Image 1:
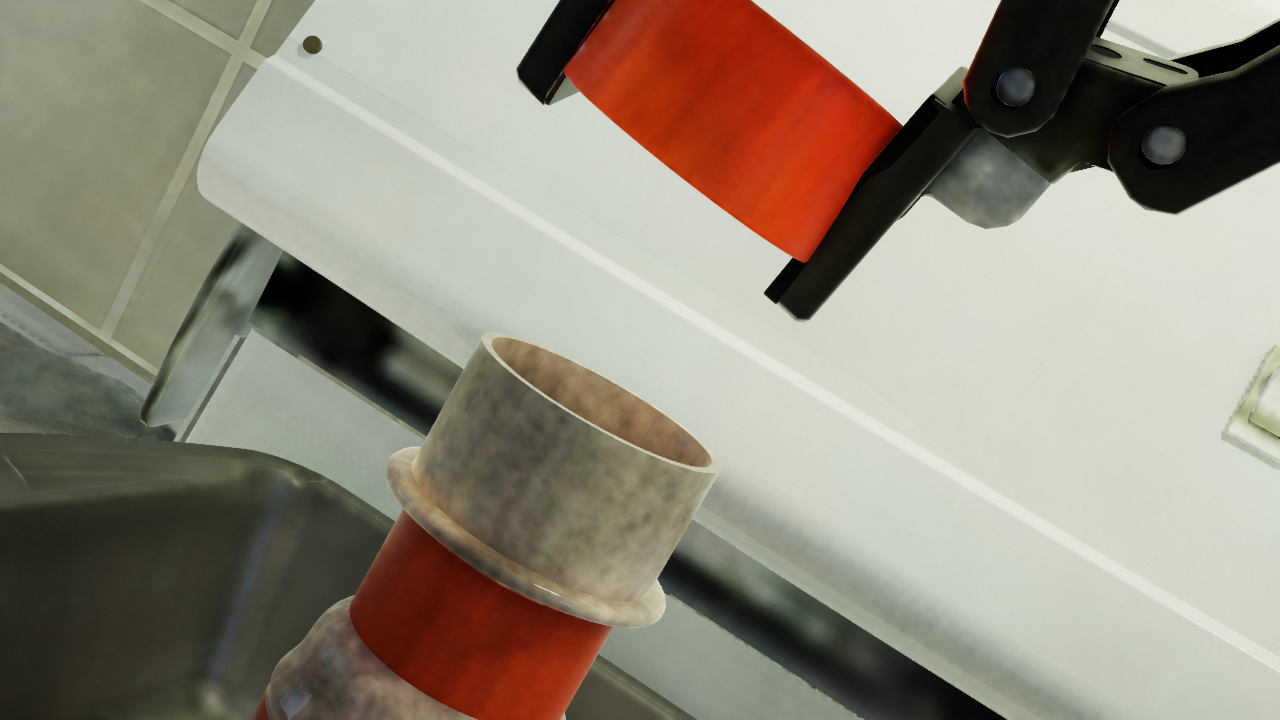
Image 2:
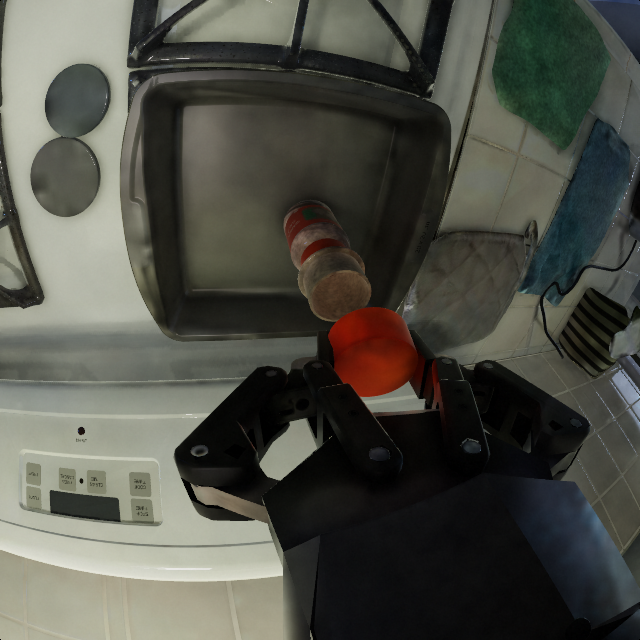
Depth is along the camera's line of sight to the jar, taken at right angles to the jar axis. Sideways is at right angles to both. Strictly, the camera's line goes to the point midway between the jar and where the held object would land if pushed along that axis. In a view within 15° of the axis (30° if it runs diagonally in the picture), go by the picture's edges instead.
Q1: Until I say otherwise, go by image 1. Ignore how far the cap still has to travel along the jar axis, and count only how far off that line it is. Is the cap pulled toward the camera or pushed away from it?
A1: pushed
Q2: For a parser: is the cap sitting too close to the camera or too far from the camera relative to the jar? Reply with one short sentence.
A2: It is too far from the camera.
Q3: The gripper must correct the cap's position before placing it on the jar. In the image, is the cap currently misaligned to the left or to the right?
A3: To the left
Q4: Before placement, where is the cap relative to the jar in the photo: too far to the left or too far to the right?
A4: It's too far to the left.
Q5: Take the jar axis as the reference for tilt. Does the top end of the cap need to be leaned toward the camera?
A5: No
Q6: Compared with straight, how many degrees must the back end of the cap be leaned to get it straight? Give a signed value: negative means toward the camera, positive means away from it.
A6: +2°
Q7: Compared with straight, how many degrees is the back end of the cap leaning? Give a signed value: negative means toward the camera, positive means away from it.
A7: -2°
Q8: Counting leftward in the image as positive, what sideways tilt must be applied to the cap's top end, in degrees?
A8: 9°
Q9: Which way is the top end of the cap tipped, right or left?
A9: It's tipped right.
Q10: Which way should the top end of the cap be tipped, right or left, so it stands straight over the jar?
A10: It should be tipped left.
